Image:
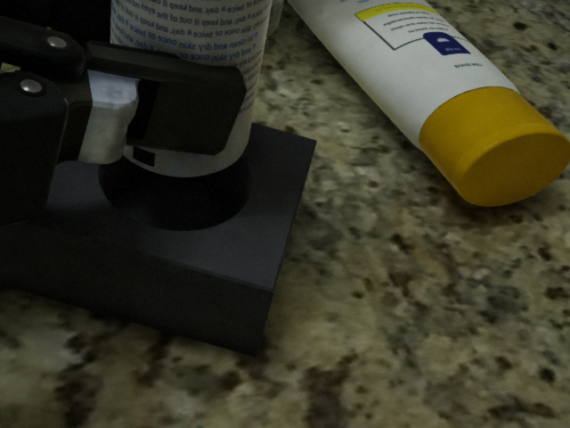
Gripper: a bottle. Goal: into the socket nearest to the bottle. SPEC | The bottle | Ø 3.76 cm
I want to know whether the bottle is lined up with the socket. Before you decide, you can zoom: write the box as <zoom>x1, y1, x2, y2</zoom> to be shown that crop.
<zoom>40, 0, 370, 330</zoom>
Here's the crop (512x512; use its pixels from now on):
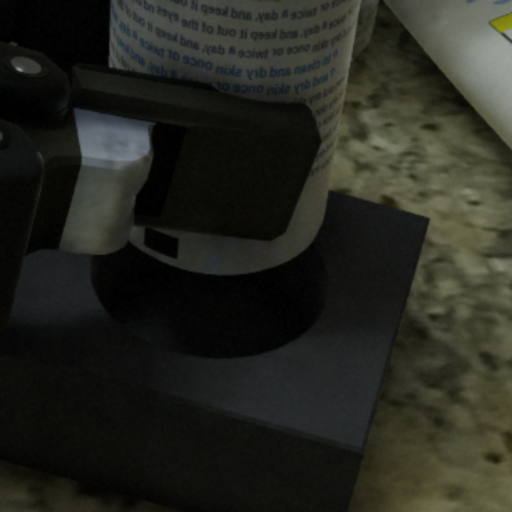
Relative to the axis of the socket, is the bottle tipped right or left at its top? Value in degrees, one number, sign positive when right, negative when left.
-1
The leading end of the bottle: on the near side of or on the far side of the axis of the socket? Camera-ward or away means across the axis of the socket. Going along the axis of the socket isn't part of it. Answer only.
far side
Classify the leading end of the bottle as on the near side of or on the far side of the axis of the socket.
far side
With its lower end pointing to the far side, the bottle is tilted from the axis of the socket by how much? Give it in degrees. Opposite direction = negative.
-3
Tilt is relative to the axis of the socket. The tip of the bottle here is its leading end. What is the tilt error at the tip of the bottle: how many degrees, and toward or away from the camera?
3° toward the camera
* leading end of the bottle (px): (215, 215)
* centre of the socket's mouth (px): (211, 271)
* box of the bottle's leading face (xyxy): [111, 157, 315, 280]
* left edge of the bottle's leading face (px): (112, 203)
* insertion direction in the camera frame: [-0.18, 0.70, 0.69]
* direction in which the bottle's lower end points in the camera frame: [-0.16, 0.74, 0.66]
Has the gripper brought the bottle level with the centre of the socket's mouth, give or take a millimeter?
yes
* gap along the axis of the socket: 1 mm
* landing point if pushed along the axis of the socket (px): (214, 219)
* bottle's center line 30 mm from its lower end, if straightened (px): (232, 71)
